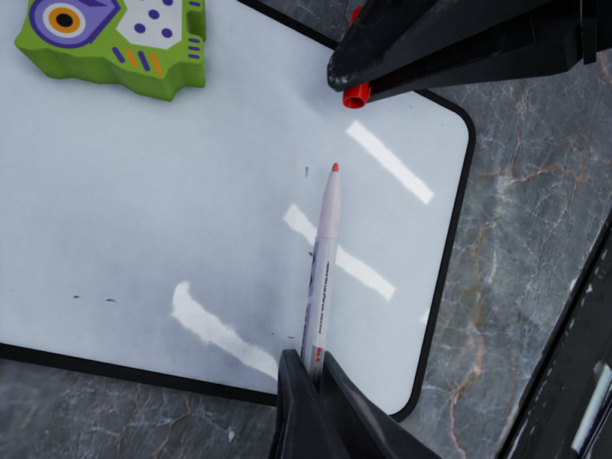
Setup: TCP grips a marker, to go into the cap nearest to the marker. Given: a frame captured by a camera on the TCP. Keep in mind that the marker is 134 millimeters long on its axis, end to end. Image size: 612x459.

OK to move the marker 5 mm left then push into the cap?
No. That move goes the wrong way. Tilt the marker's back end 4.3° toward the camera, pivoting on its leading end. Shift the marker 5 mm right. Then push it straight in.
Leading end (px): (336, 162)
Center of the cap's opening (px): (354, 102)
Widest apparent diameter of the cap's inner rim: 20 px
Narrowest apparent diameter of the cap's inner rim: 11 px
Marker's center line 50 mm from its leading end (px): (322, 276)
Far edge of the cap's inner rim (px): (353, 108)
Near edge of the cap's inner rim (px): (354, 97)
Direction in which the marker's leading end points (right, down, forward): [0.12, -0.99, 0.01]
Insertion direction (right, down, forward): [0.12, -0.99, 0.08]
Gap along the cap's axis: 28 mm
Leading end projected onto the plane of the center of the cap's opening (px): (342, 102)
